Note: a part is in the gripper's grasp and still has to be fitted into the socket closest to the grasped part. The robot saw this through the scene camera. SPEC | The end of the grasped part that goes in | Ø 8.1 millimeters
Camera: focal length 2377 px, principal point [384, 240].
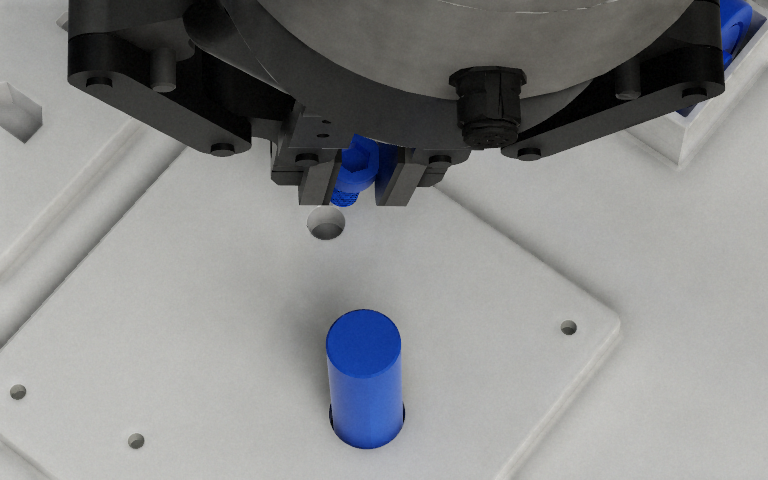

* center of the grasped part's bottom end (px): [341, 191]
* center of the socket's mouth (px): [326, 222]
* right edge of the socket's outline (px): [344, 221]
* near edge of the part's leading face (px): [342, 207]
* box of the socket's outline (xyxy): [307, 205, 344, 239]
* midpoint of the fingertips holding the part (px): [353, 154]
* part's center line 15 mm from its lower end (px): [348, 173]
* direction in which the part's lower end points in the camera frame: [-0.12, 0.25, 0.96]
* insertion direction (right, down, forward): [0.01, 0.43, 0.90]
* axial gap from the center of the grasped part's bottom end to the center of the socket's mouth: 2.5 mm
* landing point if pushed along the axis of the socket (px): [342, 195]
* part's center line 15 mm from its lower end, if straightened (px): [339, 162]
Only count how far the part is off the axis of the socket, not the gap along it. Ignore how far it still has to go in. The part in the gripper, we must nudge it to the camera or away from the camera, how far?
To the camera, 6.7 mm.
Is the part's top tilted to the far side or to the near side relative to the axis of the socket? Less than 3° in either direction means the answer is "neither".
near side
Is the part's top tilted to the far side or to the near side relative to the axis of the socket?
near side
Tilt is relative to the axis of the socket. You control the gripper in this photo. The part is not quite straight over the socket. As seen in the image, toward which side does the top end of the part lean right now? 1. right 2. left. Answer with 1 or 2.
1
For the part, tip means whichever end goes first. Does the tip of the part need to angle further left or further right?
Further right
